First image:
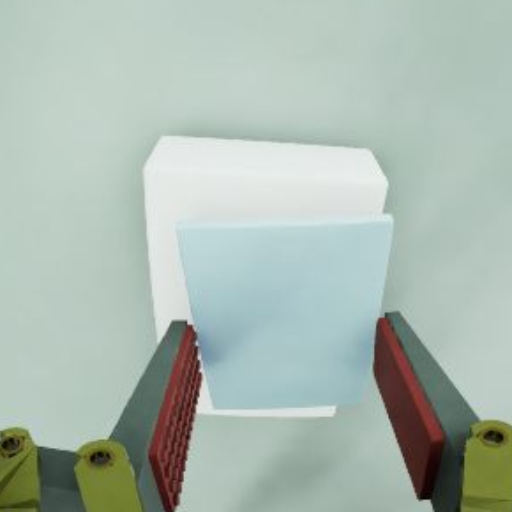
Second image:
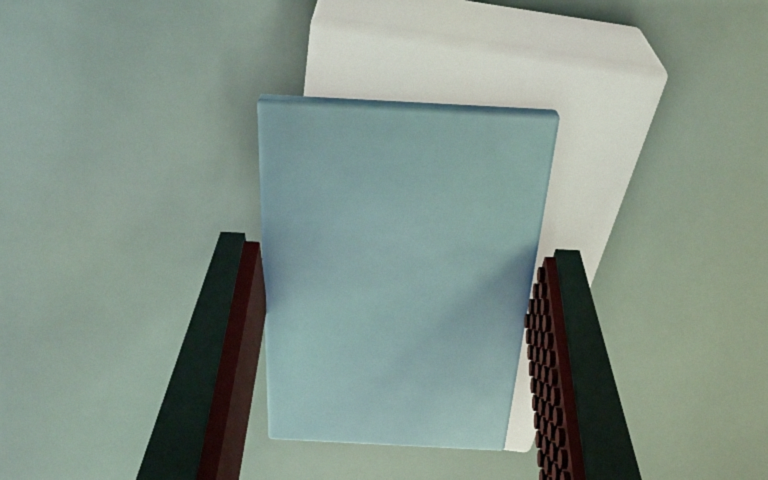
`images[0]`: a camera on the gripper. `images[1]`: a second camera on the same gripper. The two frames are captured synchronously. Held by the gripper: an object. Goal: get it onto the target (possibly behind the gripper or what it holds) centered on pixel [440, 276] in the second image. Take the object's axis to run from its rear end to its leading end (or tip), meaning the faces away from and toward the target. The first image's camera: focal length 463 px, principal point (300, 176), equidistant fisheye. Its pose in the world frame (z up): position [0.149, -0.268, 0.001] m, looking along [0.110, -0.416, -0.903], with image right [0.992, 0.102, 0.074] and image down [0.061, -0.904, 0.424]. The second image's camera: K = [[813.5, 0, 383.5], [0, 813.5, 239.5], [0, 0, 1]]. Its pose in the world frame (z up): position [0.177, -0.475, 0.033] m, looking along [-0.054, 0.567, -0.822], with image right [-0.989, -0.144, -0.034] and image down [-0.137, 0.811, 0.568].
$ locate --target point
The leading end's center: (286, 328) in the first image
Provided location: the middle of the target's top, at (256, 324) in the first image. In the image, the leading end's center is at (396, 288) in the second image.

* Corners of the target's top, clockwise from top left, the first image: (141, 165), (390, 180), (334, 418), (166, 412)
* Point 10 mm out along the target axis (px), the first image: (256, 346)
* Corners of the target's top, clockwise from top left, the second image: (309, 17), (673, 72), (530, 456), (271, 424)
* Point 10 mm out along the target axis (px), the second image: (441, 305)
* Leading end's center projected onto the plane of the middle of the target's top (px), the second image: (396, 278)
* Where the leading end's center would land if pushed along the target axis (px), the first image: (285, 320)

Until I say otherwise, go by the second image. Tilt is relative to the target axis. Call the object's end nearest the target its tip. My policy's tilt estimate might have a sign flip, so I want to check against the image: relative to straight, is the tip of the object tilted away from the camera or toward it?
The tip is tilted away from the camera.

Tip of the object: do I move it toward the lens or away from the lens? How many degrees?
Toward the lens, 4.1°

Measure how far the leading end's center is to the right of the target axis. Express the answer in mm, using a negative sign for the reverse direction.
-9.4

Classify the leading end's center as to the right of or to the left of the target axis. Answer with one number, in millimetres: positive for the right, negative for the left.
-9.4

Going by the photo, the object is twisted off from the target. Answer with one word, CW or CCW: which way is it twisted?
CCW

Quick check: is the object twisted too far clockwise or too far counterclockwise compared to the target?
counterclockwise

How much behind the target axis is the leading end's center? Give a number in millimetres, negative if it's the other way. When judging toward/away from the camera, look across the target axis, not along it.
0.5

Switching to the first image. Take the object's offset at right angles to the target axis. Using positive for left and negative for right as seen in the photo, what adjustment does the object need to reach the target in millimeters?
+9.3 mm

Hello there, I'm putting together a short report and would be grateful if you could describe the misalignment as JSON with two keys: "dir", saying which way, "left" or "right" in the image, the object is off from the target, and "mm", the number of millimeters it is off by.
{"dir": "right", "mm": 9.3}
